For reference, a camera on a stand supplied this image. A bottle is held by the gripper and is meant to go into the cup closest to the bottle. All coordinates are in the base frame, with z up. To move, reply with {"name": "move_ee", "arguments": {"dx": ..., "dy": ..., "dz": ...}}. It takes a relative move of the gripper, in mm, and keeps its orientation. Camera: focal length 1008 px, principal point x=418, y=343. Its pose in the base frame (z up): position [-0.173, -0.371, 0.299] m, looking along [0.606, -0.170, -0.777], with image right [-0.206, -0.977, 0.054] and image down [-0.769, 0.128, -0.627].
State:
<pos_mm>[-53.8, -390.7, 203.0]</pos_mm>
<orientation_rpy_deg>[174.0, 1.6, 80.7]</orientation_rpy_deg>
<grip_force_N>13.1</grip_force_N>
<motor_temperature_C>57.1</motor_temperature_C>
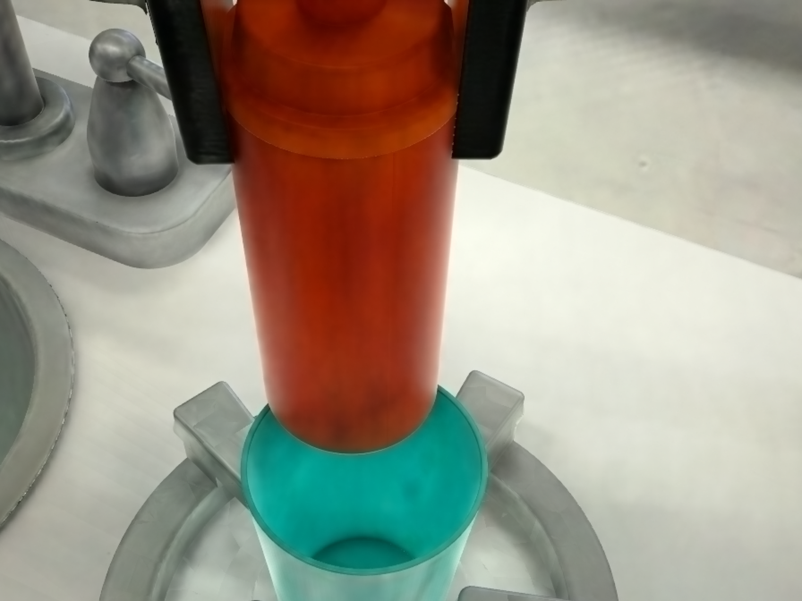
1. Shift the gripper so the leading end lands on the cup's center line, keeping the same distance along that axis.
{"name": "move_ee", "arguments": {"dx": -16.9, "dy": 0.2, "dz": 0.0}}
